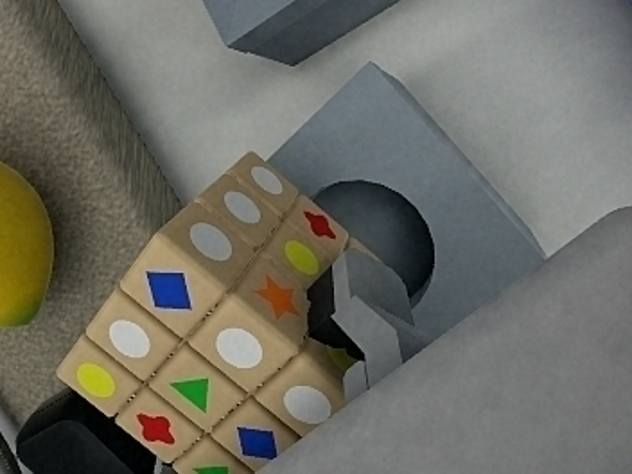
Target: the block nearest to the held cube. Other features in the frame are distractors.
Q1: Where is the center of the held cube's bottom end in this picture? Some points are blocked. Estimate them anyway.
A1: [271, 270]

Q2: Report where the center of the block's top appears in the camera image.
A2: [355, 256]

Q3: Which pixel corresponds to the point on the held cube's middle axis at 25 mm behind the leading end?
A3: [243, 314]

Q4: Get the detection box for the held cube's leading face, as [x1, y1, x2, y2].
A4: [159, 147, 401, 372]

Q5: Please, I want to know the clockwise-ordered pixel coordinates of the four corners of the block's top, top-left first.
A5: [186, 236], [370, 59], [563, 280], [343, 425]

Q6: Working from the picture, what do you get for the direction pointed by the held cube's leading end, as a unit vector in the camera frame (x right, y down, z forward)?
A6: [0.30, -0.44, 0.85]

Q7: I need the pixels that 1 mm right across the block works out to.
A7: 2.9

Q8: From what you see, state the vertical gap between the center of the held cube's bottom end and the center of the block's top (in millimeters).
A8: 25

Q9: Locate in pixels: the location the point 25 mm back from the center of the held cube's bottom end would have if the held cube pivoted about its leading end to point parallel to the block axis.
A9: [242, 293]

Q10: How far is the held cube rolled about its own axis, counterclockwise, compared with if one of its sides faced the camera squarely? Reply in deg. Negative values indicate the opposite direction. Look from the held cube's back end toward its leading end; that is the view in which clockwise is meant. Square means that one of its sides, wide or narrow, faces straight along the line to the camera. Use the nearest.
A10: -9

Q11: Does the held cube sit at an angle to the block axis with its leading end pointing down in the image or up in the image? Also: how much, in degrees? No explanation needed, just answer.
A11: 14° up

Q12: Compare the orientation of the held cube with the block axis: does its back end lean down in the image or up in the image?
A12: down

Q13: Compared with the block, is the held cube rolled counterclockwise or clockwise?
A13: counterclockwise

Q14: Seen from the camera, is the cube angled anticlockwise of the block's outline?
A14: Yes

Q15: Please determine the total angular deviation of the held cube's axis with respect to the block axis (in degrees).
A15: 14
